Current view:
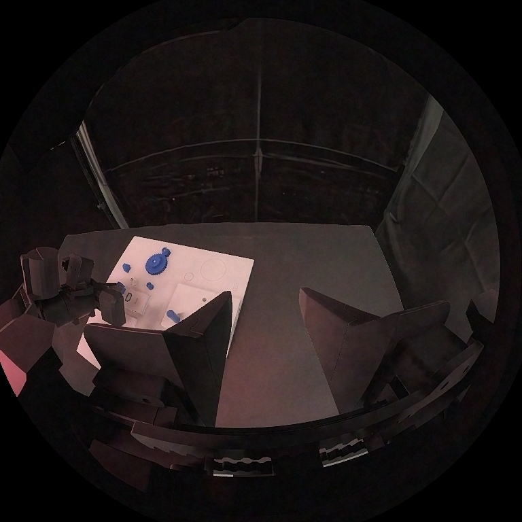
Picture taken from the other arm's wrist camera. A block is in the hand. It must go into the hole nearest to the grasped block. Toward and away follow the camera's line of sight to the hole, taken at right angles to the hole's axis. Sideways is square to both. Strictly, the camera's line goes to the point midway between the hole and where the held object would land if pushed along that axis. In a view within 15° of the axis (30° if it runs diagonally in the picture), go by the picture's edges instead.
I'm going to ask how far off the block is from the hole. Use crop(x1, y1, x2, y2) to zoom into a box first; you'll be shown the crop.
crop(70, 240, 170, 340)
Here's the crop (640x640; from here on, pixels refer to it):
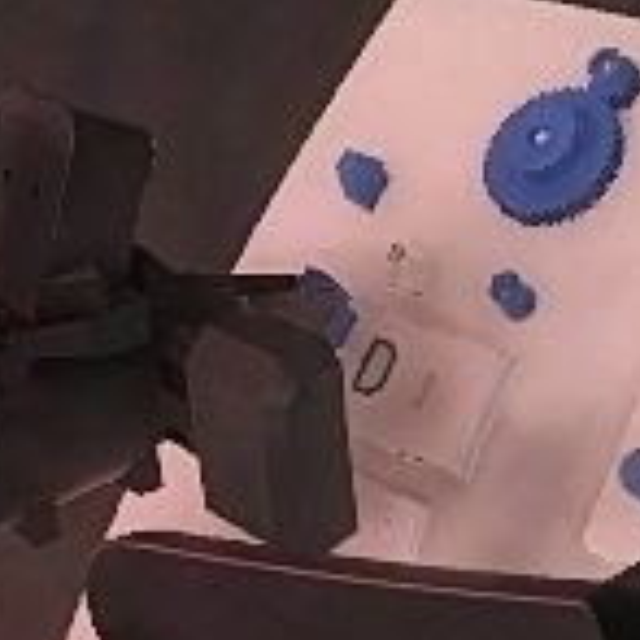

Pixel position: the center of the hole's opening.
(376, 367)

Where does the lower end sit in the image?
(342, 330)

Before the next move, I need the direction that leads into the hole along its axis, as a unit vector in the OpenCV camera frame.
[-0.03, 0.56, 0.82]

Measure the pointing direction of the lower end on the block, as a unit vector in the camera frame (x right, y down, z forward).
[-0.03, 0.58, 0.81]

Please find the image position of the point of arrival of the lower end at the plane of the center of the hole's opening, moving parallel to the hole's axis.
(387, 369)

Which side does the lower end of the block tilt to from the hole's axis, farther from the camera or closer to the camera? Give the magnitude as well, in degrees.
Unclear from this view: probably between 19 deg closer and 17 deg farther. A closer look or another angle would help.

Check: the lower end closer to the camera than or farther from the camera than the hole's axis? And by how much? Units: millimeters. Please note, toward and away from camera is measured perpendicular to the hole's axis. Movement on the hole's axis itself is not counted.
Hard to tell from this view: somewhere between 14.0 mm closer and 4.0 mm closer. A closer look or another angle would help.

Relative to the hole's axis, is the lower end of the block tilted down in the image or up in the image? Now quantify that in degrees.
Unclear from this view: probably between 15 deg up and 21 deg down. I'd look again from closer, or from another side.
